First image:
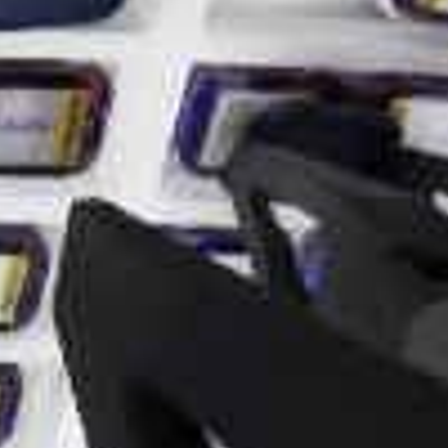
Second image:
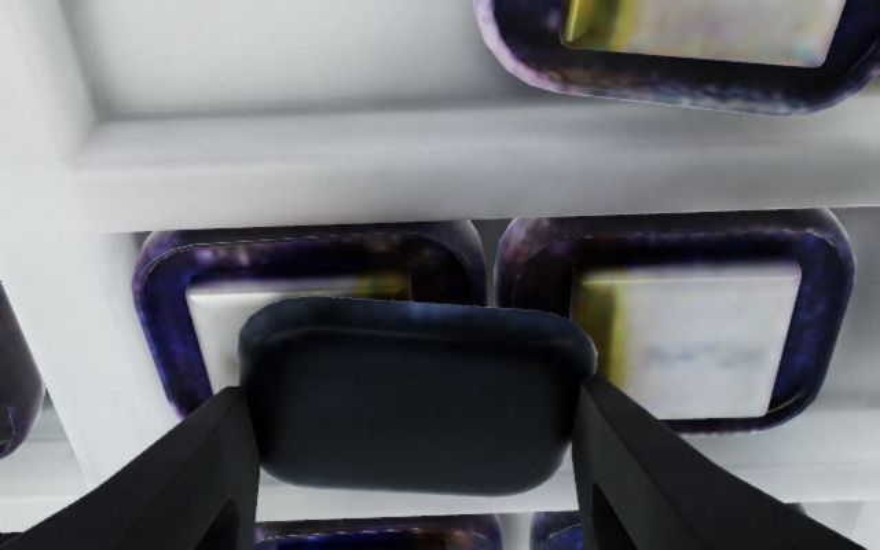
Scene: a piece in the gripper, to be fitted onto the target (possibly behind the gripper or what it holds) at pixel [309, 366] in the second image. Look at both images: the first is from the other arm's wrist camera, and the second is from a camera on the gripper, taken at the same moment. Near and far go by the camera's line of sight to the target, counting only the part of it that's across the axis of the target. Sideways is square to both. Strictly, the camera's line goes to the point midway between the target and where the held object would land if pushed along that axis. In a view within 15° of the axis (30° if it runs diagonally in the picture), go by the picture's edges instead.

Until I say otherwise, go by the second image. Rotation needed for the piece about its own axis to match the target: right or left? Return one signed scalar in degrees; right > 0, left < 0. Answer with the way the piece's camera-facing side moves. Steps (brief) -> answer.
Across its leading end, its midline runs from [240, 392] to [580, 411]
Matched to the target, that would run from [243, 409] to [583, 394]
So it's rolled about 9° right
So: -9

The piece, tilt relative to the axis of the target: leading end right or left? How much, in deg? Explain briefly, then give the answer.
Leading end at [412, 401]
10 mm back along its center line: [412, 464]
If it were straight, that would be at [411, 457]
The difference has a component of 1.7 px right
At about 7.87 px/mm, that's 1.7 / 7.87 = 0.2 mm
Its tail end leans asin(0.2 / 10) = 1° that way, so its leading end points left
So: 1° left

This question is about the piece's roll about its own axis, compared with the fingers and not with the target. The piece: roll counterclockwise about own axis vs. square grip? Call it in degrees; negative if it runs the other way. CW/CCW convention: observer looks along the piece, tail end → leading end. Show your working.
Across its leading end, its midline runs from [240, 392] to [580, 411]
Square in the fingers, that would run from [242, 405] to [583, 397]
So it's rolled about 7° clockwise
So: -7

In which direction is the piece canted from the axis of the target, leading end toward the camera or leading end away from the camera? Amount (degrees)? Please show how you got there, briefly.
If it were straight, the piece would be seen about 44° from end-on
It's seen about 52° from end-on
Its tail end leans 52 - 44 = 8° away from the camera, so its leading end points toward the camera
So: 8° toward

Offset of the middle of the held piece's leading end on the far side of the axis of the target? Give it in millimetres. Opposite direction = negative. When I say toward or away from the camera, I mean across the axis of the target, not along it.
+1.5

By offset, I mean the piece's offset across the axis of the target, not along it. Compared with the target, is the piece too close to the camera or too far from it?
Too far
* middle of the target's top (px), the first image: [259, 134]
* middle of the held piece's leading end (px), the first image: [309, 154]
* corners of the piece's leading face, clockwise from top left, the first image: [269, 92], [416, 116], [347, 212], [206, 191]
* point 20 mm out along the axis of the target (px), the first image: [298, 178]
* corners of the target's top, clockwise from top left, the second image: [180, 293], [408, 283], [422, 431], [222, 439]
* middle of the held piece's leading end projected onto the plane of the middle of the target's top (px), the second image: [413, 383]
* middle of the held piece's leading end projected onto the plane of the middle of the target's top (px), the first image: [302, 147]
